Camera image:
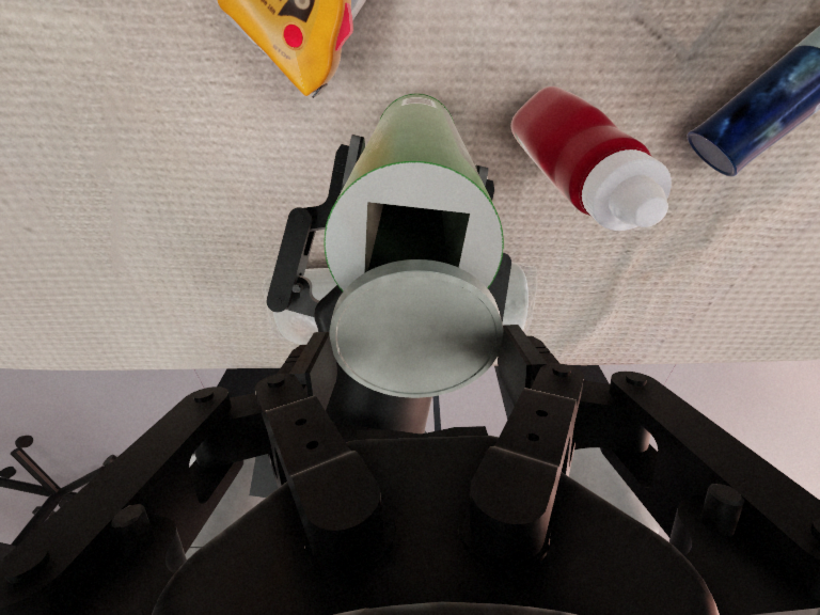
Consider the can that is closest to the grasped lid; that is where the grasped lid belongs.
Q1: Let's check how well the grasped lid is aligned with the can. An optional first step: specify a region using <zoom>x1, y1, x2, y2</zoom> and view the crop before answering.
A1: <zoom>200, 40, 630, 470</zoom>
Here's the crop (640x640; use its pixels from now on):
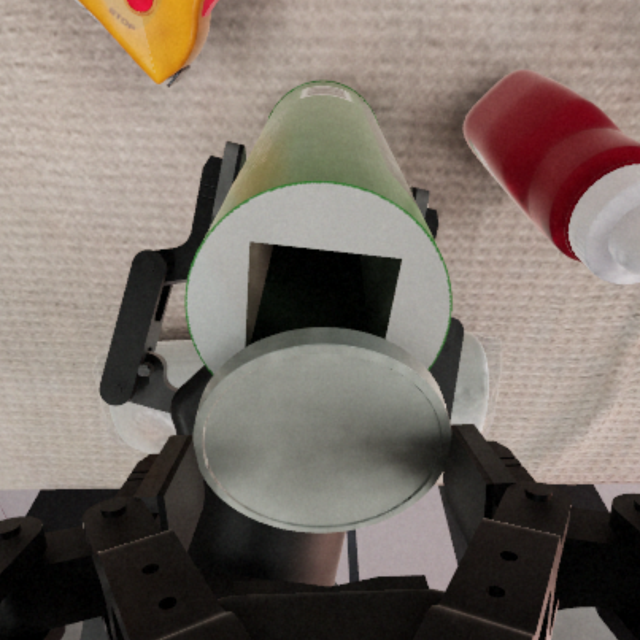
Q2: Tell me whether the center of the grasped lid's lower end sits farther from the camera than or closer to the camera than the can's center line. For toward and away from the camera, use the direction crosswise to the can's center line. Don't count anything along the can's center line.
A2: Farther
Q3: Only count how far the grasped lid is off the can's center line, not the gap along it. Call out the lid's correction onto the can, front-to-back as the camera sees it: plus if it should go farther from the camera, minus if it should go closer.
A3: -33.9 mm
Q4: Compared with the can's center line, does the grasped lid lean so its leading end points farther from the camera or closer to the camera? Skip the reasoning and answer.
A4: Closer
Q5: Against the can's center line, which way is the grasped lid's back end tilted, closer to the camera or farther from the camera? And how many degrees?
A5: 3 degrees farther
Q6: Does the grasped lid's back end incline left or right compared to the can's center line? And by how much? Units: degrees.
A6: 1 degree right
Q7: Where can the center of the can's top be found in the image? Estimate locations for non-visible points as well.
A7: [317, 319]
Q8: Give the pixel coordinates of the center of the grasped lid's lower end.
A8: [321, 432]
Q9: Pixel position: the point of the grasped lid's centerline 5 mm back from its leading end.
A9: [322, 445]
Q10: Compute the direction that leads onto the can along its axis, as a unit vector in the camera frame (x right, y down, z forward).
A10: [0.01, -0.58, 0.81]
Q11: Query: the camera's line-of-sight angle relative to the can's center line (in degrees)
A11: 28
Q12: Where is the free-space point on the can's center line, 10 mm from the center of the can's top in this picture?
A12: [317, 339]
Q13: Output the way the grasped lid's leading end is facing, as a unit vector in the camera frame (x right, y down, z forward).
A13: [0.00, -0.63, 0.78]
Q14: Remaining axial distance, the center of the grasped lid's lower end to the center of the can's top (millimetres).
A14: 2.9 mm
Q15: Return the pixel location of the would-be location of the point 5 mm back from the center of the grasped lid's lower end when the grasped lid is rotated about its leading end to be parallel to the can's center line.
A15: [321, 444]
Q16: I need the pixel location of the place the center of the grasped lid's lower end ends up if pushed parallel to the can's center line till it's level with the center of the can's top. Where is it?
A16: [321, 426]
